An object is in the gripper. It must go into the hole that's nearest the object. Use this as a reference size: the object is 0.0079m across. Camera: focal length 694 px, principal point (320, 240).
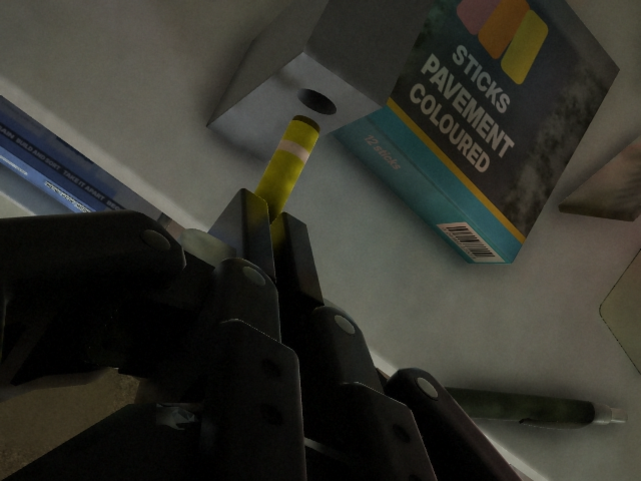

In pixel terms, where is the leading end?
(307, 122)
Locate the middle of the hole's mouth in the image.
(316, 102)
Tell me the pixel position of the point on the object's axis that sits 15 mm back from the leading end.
(281, 174)
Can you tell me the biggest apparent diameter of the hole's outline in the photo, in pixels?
44
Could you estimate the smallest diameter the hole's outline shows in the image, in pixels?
18
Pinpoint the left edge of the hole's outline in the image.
(296, 91)
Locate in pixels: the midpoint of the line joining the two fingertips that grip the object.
(250, 240)
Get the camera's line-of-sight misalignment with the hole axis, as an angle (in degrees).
66
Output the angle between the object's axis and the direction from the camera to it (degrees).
67
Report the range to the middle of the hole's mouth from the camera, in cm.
17.9 cm
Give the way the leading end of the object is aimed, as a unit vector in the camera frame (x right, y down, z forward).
[0.41, -0.88, 0.25]
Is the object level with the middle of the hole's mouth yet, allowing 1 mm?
No
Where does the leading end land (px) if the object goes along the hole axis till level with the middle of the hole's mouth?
(319, 100)
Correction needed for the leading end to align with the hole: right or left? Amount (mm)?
0 mm
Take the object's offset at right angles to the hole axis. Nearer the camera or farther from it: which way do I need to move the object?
Farther from it.
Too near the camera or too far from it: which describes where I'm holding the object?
Too near the camera.
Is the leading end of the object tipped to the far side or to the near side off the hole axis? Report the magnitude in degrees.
0°
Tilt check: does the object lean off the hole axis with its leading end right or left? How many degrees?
0°
